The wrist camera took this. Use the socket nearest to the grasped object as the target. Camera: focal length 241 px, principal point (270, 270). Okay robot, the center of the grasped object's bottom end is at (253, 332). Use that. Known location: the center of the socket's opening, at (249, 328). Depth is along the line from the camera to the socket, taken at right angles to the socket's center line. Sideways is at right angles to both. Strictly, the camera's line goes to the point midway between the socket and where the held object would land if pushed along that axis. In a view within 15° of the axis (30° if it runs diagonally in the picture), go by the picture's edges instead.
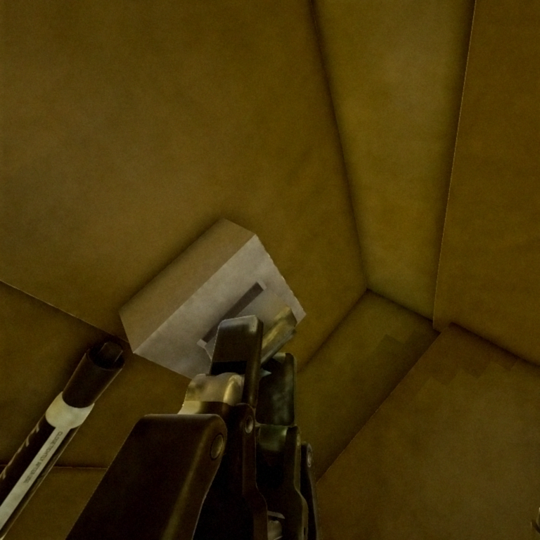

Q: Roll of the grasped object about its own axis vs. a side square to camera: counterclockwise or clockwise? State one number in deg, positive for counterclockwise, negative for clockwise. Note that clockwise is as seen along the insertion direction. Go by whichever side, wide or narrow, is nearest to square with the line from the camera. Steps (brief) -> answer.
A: Across its leading end, its midline runs from (225, 360) to (281, 306)
Square to the camera, that would run from (223, 359) to (282, 307)
So it's rolled about 4° counterclockwise
So: 4

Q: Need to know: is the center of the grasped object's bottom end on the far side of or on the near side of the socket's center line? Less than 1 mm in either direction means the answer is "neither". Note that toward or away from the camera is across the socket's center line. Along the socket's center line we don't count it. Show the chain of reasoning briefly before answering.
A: Leading end at (253, 332), socket at (249, 328)
Gap along the axis ≈ 2.3 mm
Pushed straight in, it lands at (251, 330)
Its miss has a component of 3.0 px to the far side
Scale that way ≈ 1.11 px/mm
Offset = 3.0 / 1.11 = 2.7 mm
So: far side

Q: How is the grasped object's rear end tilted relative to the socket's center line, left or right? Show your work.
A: Leading end at (253, 332)
10 mm back along its center line: (263, 344)
If it were straight, that would be at (264, 343)
The difference has a component of 1.4 px left
At about 1.92 px/mm, that's 1.4 / 1.92 = 0.7 mm
Its rear end leans asin(0.7 / 10) = 4° that way, so its leading end points right
So: left
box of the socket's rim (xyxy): [196, 278, 288, 371]
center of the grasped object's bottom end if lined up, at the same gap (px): (251, 330)
